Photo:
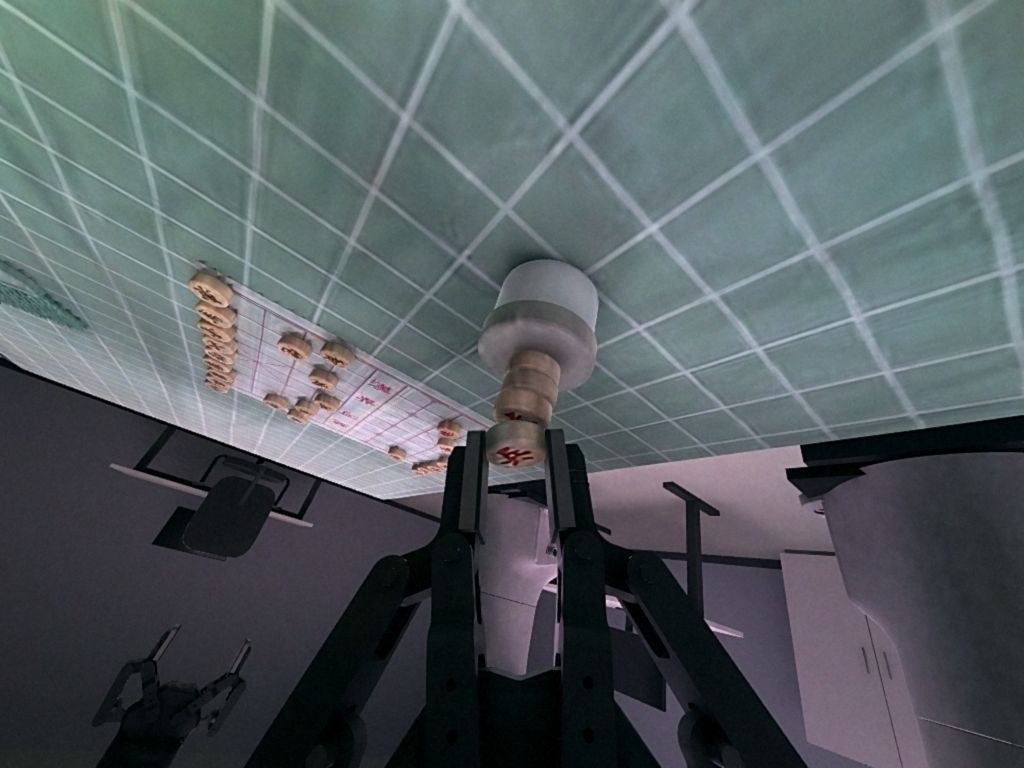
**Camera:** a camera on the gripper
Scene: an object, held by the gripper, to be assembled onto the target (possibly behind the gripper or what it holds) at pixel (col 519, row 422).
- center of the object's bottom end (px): (515, 434)
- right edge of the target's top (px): (548, 429)
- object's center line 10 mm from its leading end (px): (516, 456)
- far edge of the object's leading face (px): (512, 448)
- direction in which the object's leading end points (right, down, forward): [-0.01, -0.80, 0.60]
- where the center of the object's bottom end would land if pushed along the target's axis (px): (519, 419)
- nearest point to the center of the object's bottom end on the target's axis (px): (516, 437)
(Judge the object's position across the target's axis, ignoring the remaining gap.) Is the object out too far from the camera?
No
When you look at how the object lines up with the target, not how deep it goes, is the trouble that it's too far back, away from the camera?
No
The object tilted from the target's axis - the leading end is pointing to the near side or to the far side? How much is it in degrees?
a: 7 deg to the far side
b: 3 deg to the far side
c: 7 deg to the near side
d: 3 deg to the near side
a
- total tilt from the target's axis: 15 deg
